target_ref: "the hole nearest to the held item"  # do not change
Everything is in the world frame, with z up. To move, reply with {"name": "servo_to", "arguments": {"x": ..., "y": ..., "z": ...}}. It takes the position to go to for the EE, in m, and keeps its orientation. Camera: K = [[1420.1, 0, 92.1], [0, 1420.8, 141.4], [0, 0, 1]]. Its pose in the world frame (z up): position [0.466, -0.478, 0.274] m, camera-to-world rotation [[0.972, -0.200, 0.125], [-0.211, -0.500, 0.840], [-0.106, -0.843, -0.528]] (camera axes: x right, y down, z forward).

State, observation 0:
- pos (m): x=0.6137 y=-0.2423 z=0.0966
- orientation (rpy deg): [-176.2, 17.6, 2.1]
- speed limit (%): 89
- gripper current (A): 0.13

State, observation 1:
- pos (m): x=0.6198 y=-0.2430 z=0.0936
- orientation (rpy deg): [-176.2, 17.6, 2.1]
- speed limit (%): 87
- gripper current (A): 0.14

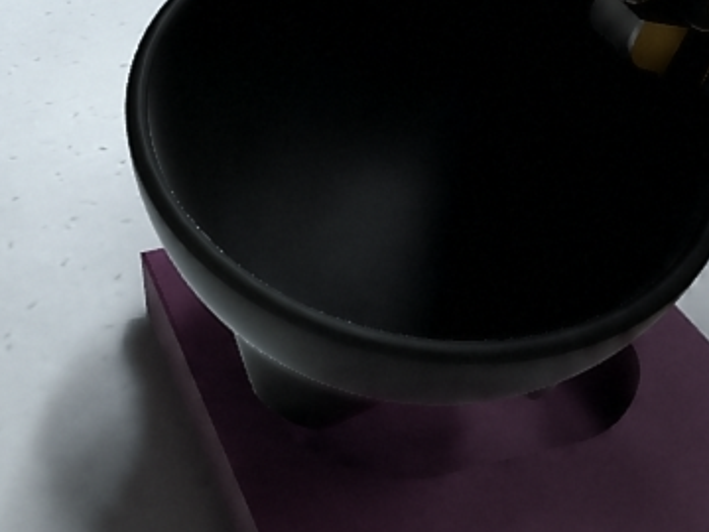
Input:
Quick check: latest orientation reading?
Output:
[-176.2, 17.6, 2.1]

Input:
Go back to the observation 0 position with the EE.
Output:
{"name": "servo_to", "arguments": {"x": 0.6137, "y": -0.2423, "z": 0.0966}}

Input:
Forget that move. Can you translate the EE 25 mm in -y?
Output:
{"name": "servo_to", "arguments": {"x": 0.6198, "y": -0.2680, "z": 0.0936}}

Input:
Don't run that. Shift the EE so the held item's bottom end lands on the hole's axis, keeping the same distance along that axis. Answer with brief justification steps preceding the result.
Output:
Now at x=0.6198 y=-0.2430 z=0.0936
Move by x=0.0085 y=-0.0087 z=0.0000
x: 0.6198 + 0.0085 = 0.6283
y: -0.2430 - 0.0087 = -0.2517
z: 0.0936 + 0.0000 = 0.0936
Answer: {"name": "servo_to", "arguments": {"x": 0.6283, "y": -0.2517, "z": 0.0936}}
